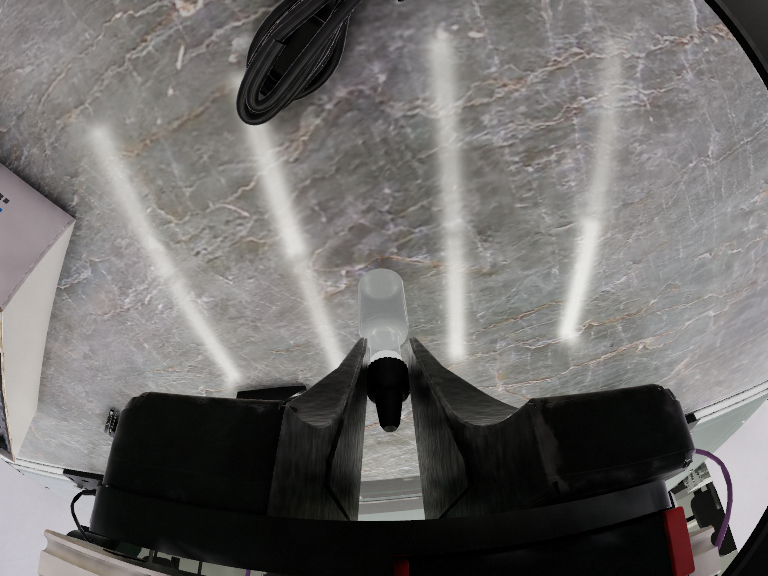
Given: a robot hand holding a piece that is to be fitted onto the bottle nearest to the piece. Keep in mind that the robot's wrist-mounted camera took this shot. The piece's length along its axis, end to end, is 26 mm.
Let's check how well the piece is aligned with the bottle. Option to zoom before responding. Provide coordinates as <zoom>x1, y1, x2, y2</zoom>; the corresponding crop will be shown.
<zoom>310, 340, 450, 480</zoom>
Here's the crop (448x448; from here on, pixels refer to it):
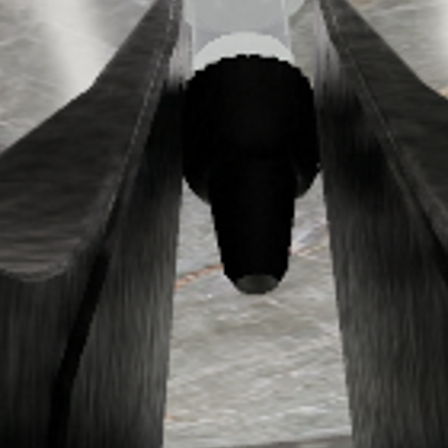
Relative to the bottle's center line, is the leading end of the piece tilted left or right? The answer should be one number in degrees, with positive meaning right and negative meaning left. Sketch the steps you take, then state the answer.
Leading end at (247, 95)
20 mm back along its center line: (254, 240)
If it were straight, that would be at (258, 244)
The difference has a component of 3.4 px left
At about 9.45 px/mm, that's 3.4 / 9.45 = 0.4 mm
Its back end leans asin(0.4 / 20) = 1° that way, so its leading end points right
=> 1
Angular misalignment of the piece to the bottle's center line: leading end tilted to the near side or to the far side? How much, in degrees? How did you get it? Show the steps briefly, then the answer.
If it were straight, the piece would be seen about 54° from end-on
It's seen about 51° from end-on
Its back end leans 54 - 51 = 3° to the near side, so its leading end points to the far side
=> 3° to the far side
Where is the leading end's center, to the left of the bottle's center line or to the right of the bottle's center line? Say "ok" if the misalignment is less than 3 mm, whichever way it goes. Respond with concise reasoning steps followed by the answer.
Leading end at (247, 95), bottle at (243, 64)
Gap along the axis ≈ 3.3 mm
Pushed straight on, it lands at (246, 73)
Its miss has a component of 2.7 px right
Scale that way ≈ 8.54 px/mm
Offset = 2.7 / 8.54 = 0.3 mm
=> ok
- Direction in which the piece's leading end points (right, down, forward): [-0.03, -0.63, 0.78]
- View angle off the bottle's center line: 52°
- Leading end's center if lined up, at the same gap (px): (244, 86)
